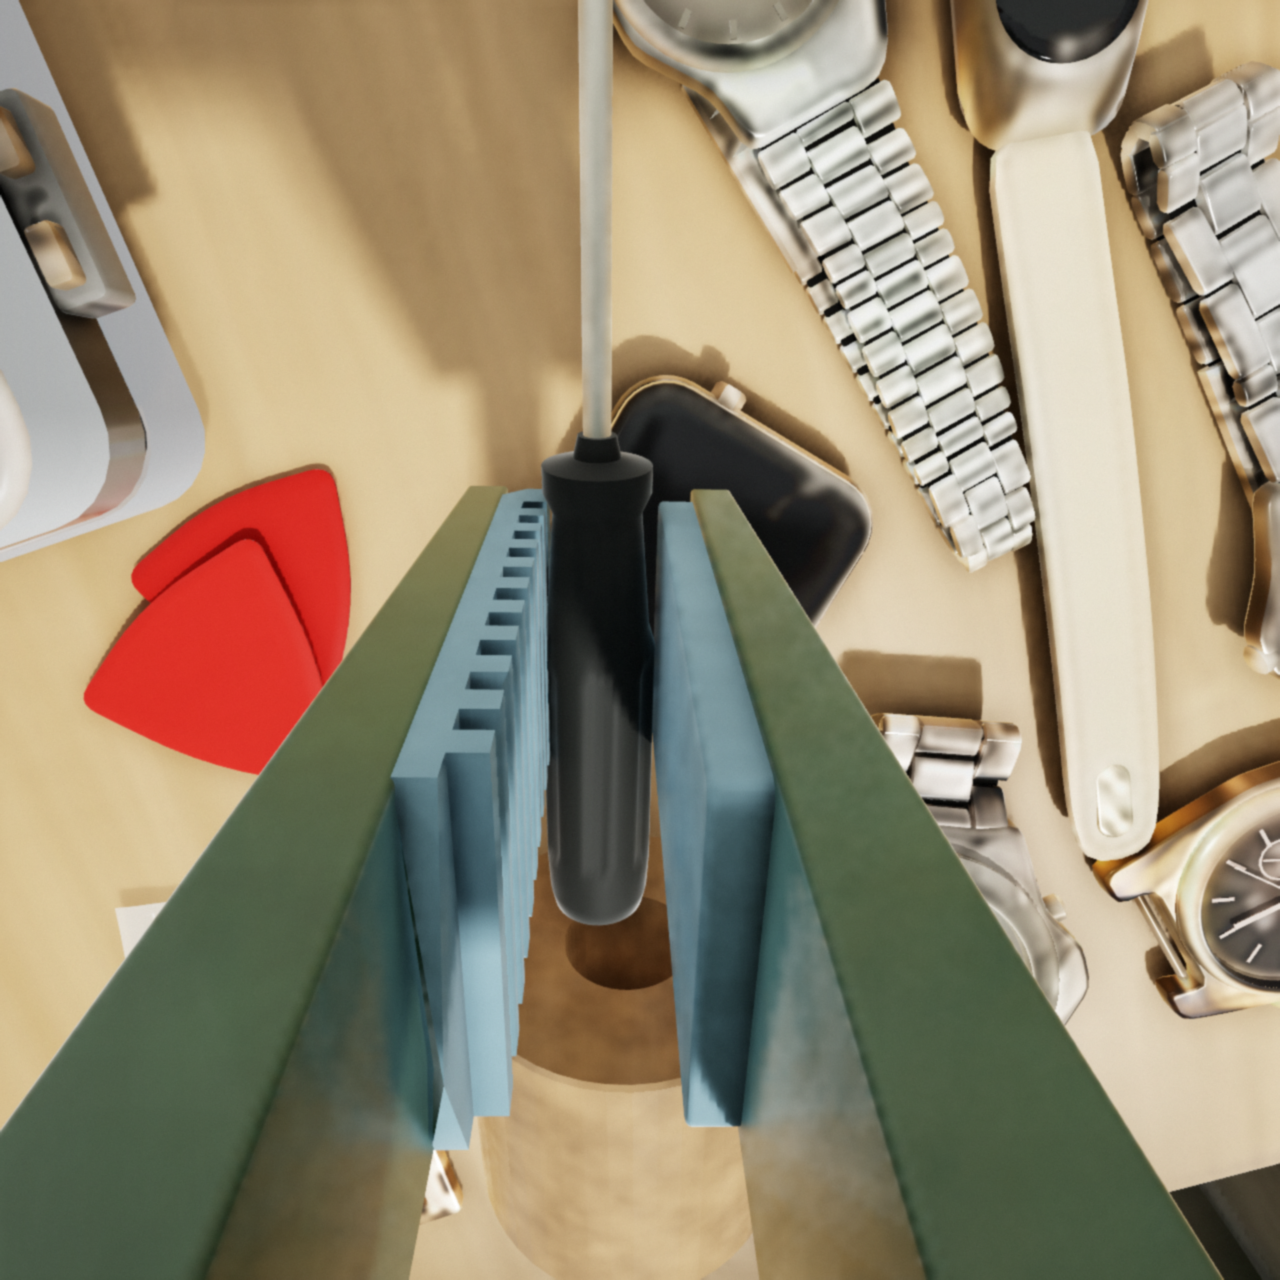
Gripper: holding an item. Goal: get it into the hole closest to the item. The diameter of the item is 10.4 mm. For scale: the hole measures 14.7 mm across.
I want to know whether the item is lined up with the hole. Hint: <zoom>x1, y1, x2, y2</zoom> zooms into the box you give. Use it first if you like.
<zoom>290, 530, 940, 1180</zoom>
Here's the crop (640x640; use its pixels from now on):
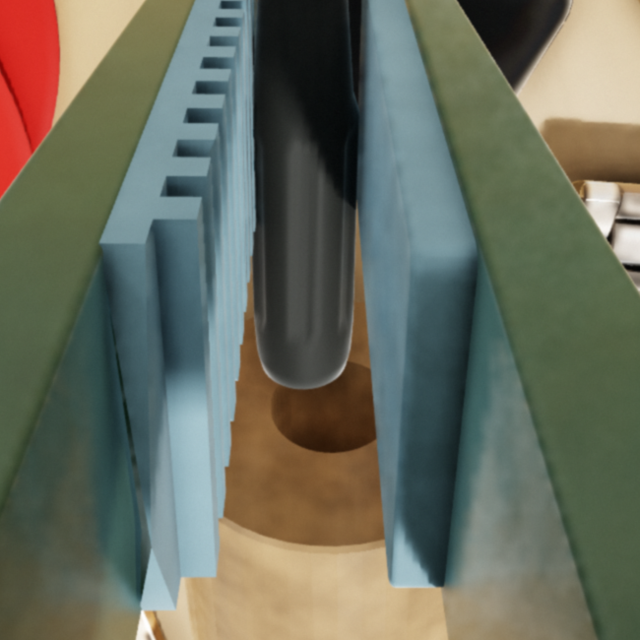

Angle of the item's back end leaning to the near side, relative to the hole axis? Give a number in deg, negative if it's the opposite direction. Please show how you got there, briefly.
Leading end at (304, 364)
30 mm back along its center line: (302, 120)
If it were straight, that would be at (296, 117)
The difference has a component of 2.8 px to the near side
At about 4.86 px/mm, that's 2.8 / 4.86 = 0.6 mm
Its back end leans asin(0.6 / 30) = 1° that way, so its leading end points to the far side
Final answer: 1

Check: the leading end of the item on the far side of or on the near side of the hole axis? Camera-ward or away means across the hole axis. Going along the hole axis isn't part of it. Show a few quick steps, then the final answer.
Leading end at (304, 364), hole at (332, 403)
Gap along the axis ≈ 10.6 mm
Pushed straight in, it lands at (306, 436)
Its miss has a component of 31.9 px to the near side
Scale that way ≈ 6.52 px/mm
Offset = 31.9 / 6.52 = 4.9 mm
Final answer: near side

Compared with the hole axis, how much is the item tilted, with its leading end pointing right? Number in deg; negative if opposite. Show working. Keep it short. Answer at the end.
Leading end at (304, 364)
30 mm back along its center line: (302, 120)
If it were straight, that would be at (296, 117)
The difference has a component of 6.3 px right
At about 10.76 px/mm, that's 6.3 / 10.76 = 0.6 mm
Its back end leans asin(0.6 / 30) = 1° that way, so its leading end points left
Final answer: -1

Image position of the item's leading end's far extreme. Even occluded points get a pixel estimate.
(304, 335)

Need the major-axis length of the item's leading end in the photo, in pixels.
87 px

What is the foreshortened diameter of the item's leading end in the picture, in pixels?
62 px

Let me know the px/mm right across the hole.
8.4

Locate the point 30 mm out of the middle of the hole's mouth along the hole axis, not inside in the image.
(330, 187)

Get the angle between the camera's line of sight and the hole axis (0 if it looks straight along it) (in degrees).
45°

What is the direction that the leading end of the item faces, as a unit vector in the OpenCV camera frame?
[-0.02, 0.89, 0.46]

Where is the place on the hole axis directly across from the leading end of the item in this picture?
(331, 333)
